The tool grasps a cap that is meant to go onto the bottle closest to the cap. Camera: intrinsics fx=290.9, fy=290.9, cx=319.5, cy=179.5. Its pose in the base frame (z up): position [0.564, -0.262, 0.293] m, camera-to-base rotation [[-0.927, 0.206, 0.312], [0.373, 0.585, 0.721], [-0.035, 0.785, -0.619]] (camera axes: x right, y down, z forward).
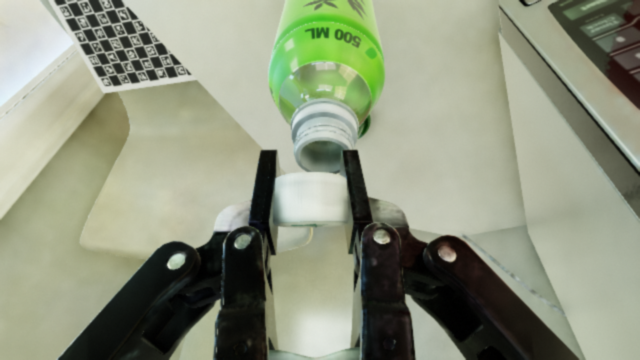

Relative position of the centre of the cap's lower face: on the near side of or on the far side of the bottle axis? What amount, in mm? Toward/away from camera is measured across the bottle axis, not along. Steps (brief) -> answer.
Leading end at [310, 180], bottle at [323, 158]
Gap along the axis ≈ 15.9 mm
Pushed straight on, it lands at [312, 151]
Its miss has a component of 5.9 px to the near side
Scale that way ≈ 1.59 px/mm
Offset = 5.9 / 1.59 = 3.7 mm
=> 3.7 mm to the near side
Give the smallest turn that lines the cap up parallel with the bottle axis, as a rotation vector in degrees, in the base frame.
[24, -6, 0]
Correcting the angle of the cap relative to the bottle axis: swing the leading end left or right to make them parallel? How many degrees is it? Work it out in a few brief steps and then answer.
Leading end at [310, 180]
10 mm back along its center line: [310, 206]
If it were straight, that would be at [309, 202]
The difference has a component of 1.9 px right
At about 2.64 px/mm, that's 1.9 / 2.64 = 0.7 mm
Its back end leans asin(0.7 / 10) = 4° that way, so its leading end points left
=> 4° right
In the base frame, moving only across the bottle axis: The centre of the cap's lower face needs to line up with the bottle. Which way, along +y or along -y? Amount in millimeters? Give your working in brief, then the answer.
Move right ≈ 4.9 mm, along [-0.91, 0.41, 0.00]
Move to the far side ≈ 3.7 mm, along [0.41, 0.91, 0.00]
y: 4.9 × 0.41 + 3.7 × 0.91 = 5.4 mm
=> 5.4 mm +y
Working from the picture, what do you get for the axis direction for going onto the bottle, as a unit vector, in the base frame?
[0.00, 0.00, -1.00]
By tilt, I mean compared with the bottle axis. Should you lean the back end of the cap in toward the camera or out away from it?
toward
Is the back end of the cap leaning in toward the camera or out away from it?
away
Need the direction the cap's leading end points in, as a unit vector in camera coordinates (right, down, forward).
[-0.02, -0.97, 0.23]
